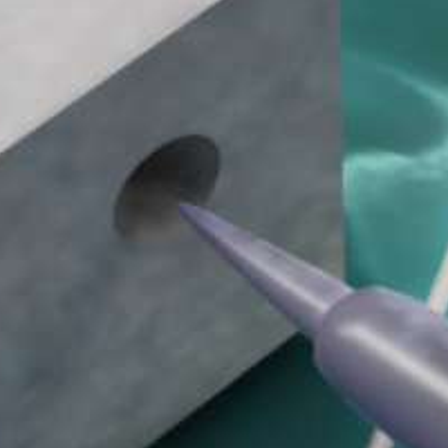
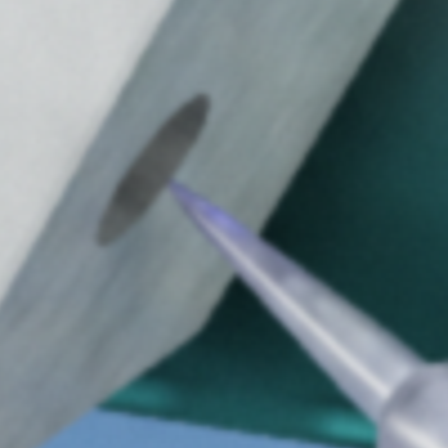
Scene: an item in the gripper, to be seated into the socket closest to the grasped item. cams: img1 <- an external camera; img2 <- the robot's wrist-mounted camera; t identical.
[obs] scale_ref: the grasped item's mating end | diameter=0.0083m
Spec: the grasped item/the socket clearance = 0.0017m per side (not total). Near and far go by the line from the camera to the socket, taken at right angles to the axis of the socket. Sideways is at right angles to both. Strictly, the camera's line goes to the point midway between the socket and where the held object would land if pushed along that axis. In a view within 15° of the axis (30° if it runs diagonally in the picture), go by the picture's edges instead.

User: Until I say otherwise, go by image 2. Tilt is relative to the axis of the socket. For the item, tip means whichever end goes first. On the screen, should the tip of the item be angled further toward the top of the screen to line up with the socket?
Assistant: No
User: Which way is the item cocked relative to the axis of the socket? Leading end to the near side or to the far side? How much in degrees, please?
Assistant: 14° to the far side
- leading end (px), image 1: (176, 202)
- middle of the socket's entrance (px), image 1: (167, 191)
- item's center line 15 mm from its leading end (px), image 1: (287, 283)
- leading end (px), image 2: (170, 183)
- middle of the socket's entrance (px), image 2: (153, 170)
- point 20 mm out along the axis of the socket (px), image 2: (411, 357)
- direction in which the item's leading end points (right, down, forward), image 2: [-0.70, -0.54, 0.47]
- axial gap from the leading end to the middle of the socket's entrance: 1 mm
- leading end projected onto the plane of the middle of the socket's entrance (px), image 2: (153, 171)
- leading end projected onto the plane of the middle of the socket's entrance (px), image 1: (166, 194)
